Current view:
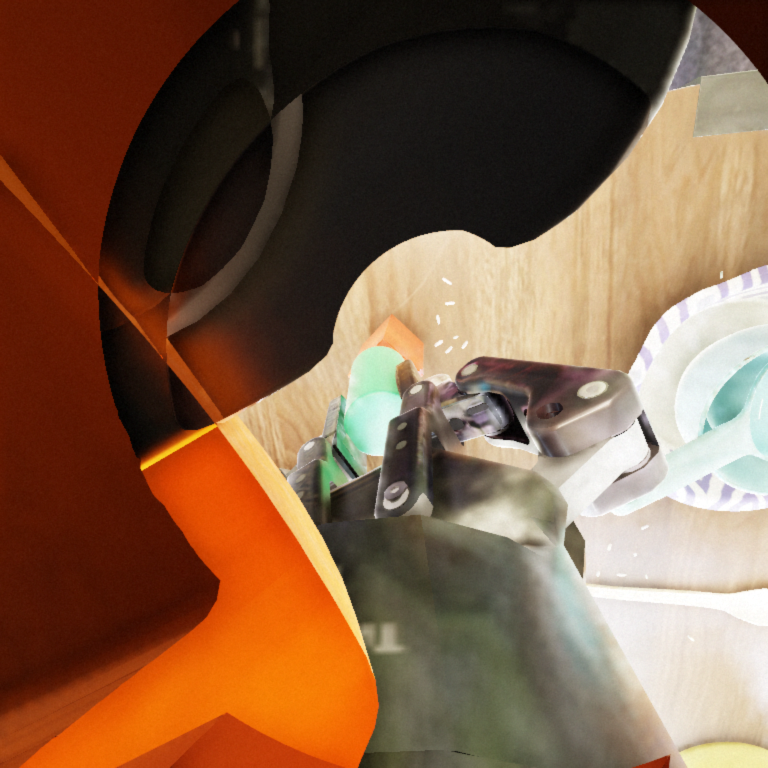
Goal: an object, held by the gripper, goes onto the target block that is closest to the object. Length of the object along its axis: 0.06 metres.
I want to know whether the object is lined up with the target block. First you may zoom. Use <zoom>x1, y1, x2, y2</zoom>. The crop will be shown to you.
<zoom>260, 290, 450, 480</zoom>
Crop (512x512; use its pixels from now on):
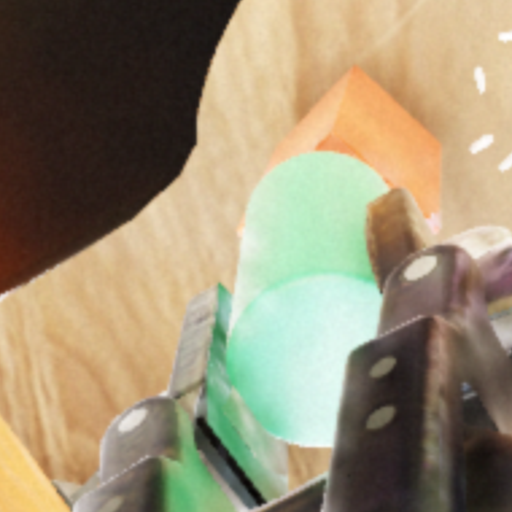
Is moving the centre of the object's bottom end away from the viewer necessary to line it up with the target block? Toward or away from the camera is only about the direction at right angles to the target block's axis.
Yes
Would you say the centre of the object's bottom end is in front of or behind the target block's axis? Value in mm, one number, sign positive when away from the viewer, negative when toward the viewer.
-2.6
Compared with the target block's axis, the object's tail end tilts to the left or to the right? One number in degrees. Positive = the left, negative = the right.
-7
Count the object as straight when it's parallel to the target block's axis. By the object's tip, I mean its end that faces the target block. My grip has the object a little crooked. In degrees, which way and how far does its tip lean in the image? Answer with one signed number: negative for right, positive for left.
7°
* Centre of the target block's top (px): (337, 231)
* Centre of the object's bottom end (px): (321, 221)
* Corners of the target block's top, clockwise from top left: (332, 129), (442, 230), (341, 327), (233, 232)
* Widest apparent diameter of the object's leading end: 152 px
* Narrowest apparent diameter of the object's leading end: 139 px
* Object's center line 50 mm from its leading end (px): (328, 338)
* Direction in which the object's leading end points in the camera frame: [-0.03, -0.38, 0.92]
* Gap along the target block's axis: 3.9 mm
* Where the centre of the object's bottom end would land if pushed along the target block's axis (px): (323, 214)
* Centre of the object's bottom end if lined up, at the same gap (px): (335, 238)
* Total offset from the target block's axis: 4.3 mm
